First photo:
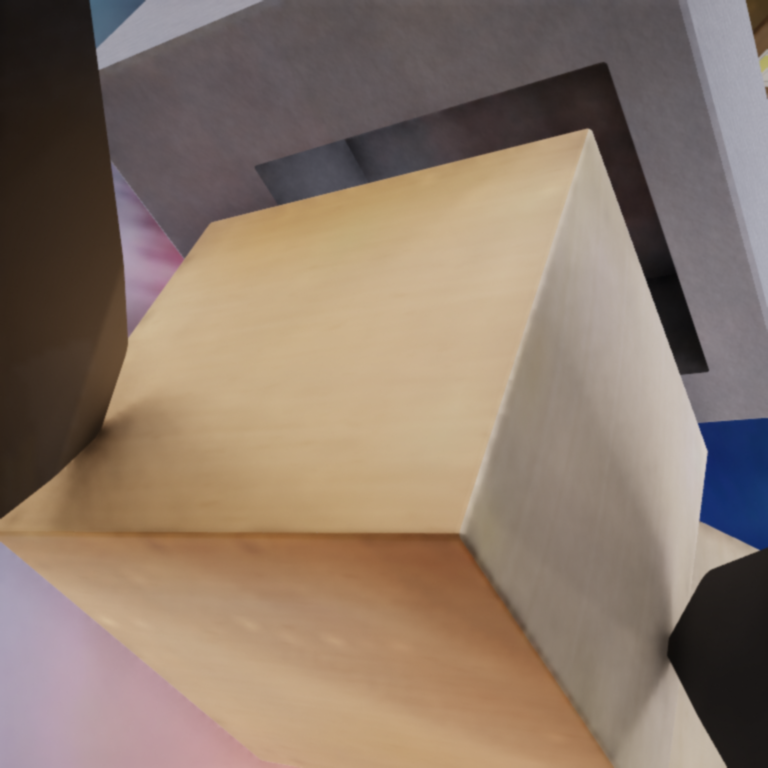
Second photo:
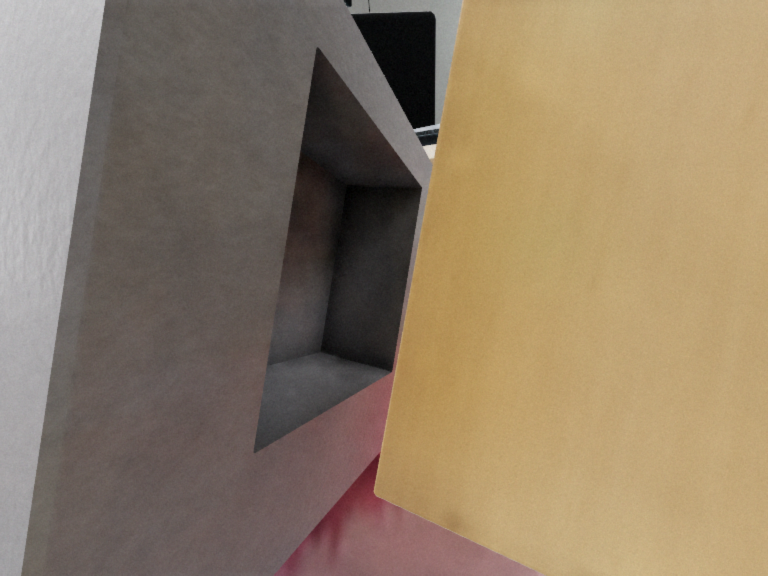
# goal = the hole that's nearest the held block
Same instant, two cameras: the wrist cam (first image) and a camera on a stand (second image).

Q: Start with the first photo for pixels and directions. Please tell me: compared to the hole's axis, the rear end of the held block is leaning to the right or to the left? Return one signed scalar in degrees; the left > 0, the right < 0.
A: 1
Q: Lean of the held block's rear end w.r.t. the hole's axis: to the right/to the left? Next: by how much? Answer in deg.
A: left, 1°
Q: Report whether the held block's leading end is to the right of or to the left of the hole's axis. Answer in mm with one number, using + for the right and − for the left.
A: 0.2
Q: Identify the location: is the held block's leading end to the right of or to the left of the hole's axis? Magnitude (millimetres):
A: right, 0.2 mm
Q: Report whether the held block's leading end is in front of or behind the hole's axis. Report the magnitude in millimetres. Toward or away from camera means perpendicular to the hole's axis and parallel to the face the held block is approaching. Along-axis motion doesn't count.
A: in front, 4.7 mm
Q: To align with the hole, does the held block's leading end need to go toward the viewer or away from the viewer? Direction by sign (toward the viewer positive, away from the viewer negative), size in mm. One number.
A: -4.7
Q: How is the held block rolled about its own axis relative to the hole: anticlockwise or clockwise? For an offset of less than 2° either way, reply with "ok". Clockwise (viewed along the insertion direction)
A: ok
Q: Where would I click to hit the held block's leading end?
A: [460, 337]
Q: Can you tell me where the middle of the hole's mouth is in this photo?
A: [483, 269]
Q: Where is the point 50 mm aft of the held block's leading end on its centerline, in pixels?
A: [347, 633]
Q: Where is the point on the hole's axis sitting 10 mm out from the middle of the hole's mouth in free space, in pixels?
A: [469, 309]
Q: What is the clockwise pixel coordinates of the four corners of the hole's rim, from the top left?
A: [253, 166], [606, 60], [709, 371], [405, 403]
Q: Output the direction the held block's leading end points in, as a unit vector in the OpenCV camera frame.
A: [0.32, -0.72, 0.61]
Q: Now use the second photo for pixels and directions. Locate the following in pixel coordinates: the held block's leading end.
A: [456, 268]
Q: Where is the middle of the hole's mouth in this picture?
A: [369, 271]
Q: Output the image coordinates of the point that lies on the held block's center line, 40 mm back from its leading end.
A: [719, 307]
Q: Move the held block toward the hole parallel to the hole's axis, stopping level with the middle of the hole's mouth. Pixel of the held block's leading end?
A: [364, 256]
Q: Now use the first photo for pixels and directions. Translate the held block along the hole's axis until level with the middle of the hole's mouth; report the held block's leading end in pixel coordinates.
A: [491, 250]
